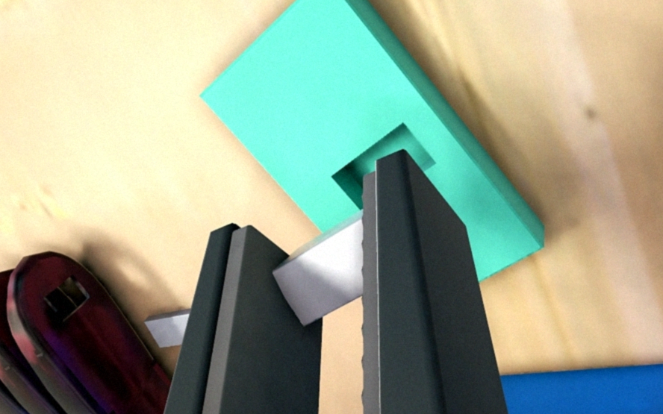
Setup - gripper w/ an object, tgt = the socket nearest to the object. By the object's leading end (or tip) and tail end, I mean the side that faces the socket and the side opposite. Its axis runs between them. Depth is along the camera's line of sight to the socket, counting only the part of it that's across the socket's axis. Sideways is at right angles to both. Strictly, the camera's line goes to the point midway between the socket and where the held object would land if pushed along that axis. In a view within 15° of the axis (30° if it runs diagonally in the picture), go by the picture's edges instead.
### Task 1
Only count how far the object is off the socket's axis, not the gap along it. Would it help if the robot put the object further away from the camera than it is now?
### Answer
Yes

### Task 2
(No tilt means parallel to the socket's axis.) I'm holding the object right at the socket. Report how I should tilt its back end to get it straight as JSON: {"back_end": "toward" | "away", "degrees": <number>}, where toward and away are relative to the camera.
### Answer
{"back_end": "away", "degrees": 8}

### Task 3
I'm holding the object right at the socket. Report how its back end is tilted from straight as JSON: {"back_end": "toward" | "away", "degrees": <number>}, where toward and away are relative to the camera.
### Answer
{"back_end": "toward", "degrees": 8}

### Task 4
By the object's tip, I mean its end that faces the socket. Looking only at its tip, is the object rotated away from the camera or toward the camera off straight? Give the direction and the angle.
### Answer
Away from the camera, 8°

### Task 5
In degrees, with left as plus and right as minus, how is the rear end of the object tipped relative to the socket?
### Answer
+7°

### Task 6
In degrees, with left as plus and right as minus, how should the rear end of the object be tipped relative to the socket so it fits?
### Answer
-7°

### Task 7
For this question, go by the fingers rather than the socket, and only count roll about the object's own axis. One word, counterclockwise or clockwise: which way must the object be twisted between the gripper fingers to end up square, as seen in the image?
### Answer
clockwise

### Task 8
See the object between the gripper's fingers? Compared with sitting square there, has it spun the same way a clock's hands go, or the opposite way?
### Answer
It has spun the opposite way to a clock's hands, by 9°.

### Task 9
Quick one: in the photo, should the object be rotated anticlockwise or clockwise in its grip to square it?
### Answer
It should be rotated clockwise in its grip.

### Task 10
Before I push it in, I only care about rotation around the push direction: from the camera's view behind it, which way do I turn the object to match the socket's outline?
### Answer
Counterclockwise

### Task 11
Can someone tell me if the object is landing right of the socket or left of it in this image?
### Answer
It's landing right of it.

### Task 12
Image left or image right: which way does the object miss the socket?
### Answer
Image right

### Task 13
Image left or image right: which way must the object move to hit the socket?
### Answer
Image left
